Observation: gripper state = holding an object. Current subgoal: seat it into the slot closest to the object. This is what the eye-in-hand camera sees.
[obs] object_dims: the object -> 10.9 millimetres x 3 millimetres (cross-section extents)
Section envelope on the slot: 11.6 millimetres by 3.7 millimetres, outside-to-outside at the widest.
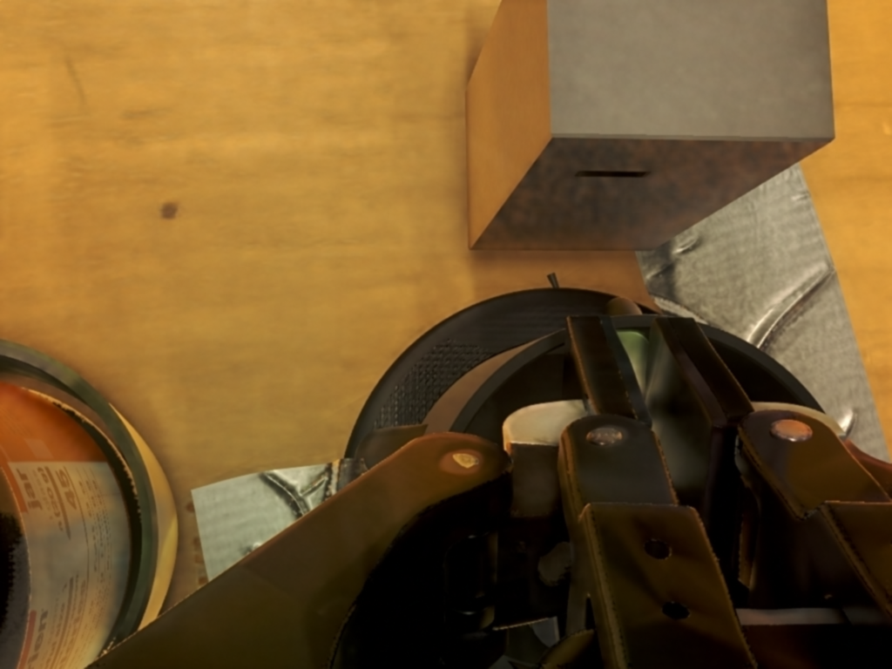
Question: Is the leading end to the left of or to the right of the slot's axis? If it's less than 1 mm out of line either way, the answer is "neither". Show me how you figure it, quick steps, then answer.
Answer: Leading end at (620, 330), slot at (612, 174)
Gap along the axis ≈ 27.9 mm
Pushed straight in, it lands at (615, 168)
Its miss has a component of 2.7 px to the right
Scale that way ≈ 5.84 px/mm
Offset = 2.7 / 5.84 = 0.5 mm
Answer: neither

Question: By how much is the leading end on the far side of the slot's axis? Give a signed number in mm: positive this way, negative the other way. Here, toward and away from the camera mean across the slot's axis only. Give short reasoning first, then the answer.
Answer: Leading end at (620, 330), slot at (612, 174)
Gap along the axis ≈ 27.9 mm
Pushed straight in, it lands at (615, 168)
Its miss has a component of 5.1 px nearer to the camera
Scale that way ≈ 1.49 px/mm
Offset = 5.1 / 1.49 = 3.4 mm
Answer: -3.4

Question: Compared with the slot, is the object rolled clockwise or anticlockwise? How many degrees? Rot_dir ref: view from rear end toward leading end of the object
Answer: anticlockwise, 14°

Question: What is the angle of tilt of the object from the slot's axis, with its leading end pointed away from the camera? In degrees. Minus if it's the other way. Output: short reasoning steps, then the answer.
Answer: If it were straight, the object would be seen about 84° from end-on
It's seen about 84° from end-on
Its rear end leans 84 - 84 = 0°
Answer: 0
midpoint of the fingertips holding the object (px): (623, 372)
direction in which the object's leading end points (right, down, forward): [-0.01, -0.99, 0.10]
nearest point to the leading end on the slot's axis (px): (618, 332)
